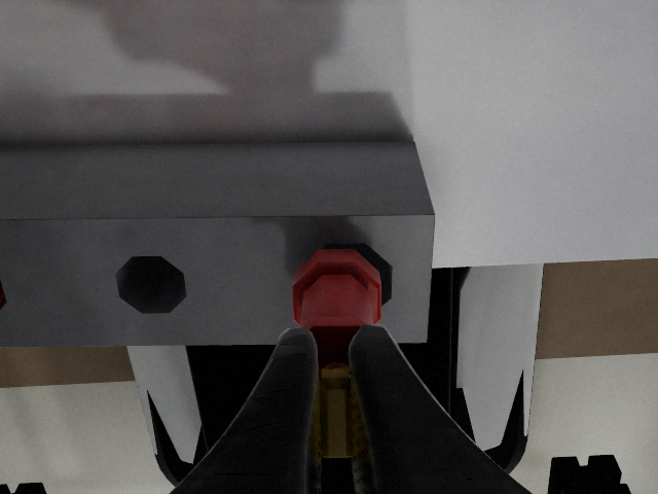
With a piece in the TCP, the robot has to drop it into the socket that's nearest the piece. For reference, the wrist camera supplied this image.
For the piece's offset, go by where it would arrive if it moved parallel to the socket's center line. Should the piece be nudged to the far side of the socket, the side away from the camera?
Yes
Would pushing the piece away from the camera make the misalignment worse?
No
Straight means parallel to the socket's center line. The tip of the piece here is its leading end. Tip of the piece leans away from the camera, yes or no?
Yes
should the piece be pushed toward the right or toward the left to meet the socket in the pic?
toward the right
